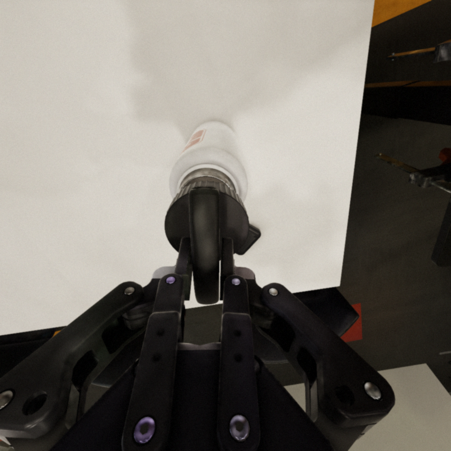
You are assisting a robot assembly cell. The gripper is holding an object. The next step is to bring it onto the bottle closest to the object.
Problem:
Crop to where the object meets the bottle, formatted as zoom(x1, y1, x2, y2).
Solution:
zoom(150, 120, 330, 300)
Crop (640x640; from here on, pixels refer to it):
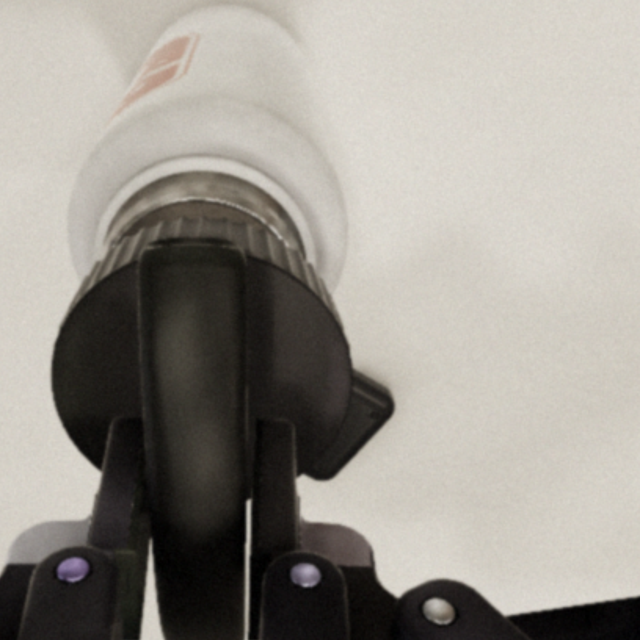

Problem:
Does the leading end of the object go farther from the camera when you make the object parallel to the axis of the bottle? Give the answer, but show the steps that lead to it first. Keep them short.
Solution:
If it were straight, the object would be seen about 31° from end-on
It's seen about 28° from end-on
Its rear end leans 31 - 28 = 3° closer to the camera, so its leading end points farther from the camera
=> No

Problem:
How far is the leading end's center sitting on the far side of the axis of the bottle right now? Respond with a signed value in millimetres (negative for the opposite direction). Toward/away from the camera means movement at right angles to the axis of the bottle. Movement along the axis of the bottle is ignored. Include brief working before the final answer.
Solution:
Leading end at x=205, y=345, bottle at x=201, y=294
Gap along the axis ≈ 26.8 mm
Pushed straight on, it lands at x=211, y=295
Its miss has a component of 0.5 px farther from the camera
Scale that way ≈ 3.14 px/mm
Offset = 0.5 / 3.14 = 0.2 mm
=> 0.2

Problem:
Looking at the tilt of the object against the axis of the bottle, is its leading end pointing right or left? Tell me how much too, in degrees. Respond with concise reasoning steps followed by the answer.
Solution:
Leading end at x=205, y=345
50 mm back along its center line: x=200, y=465
If it were straight, that would be at x=191, y=476
The difference has a component of 7.0 px right
At about 5.1 px/mm, that's 7.0 / 5.1 = 1.4 mm
Its rear end leans asin(1.4 / 50) = 2° that way, so its leading end points left
=> Left, 2°
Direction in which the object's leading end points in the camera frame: [-0.05, -0.51, 0.86]
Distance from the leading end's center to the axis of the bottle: 2.8 mm
